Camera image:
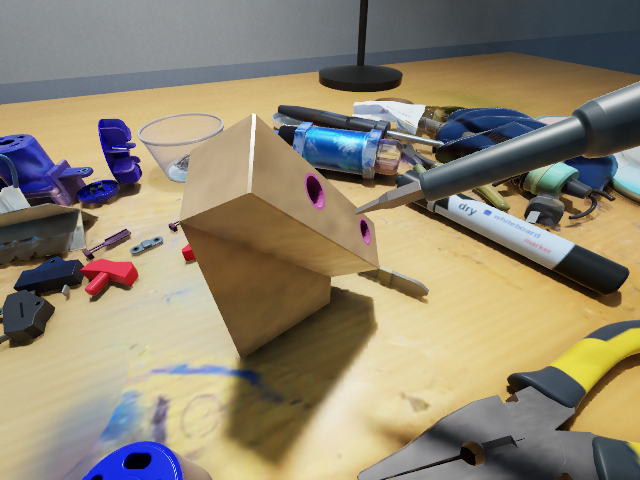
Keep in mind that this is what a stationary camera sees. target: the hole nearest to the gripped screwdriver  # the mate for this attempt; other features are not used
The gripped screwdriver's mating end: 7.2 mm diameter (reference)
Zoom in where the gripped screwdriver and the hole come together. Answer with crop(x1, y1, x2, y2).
crop(250, 110, 470, 330)
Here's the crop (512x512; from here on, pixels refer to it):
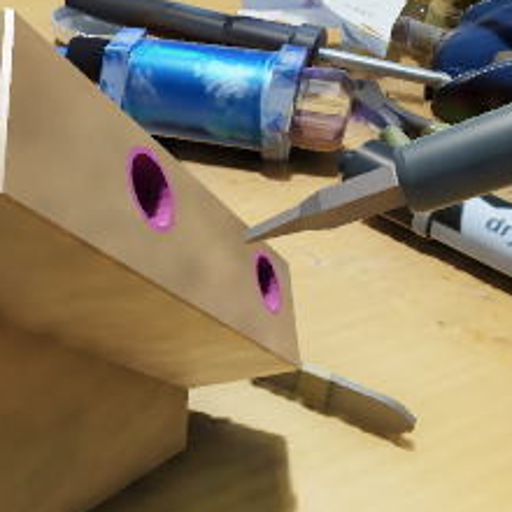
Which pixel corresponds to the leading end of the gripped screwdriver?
[246, 236]
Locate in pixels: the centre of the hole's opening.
[152, 189]
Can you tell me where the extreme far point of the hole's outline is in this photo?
[168, 185]
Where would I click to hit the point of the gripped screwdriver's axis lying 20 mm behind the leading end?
[429, 173]
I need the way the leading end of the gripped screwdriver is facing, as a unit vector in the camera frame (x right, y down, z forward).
[-0.84, 0.26, 0.48]
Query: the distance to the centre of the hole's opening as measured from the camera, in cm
8.2 cm
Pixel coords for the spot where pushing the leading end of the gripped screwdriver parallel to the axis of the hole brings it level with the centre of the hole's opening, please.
[158, 262]
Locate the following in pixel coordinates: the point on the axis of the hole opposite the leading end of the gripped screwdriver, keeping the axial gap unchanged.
[236, 159]
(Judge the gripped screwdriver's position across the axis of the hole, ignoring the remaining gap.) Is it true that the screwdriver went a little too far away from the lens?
No
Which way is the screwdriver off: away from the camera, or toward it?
toward
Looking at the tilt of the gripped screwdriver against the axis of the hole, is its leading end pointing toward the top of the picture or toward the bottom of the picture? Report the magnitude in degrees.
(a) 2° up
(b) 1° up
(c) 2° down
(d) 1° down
c
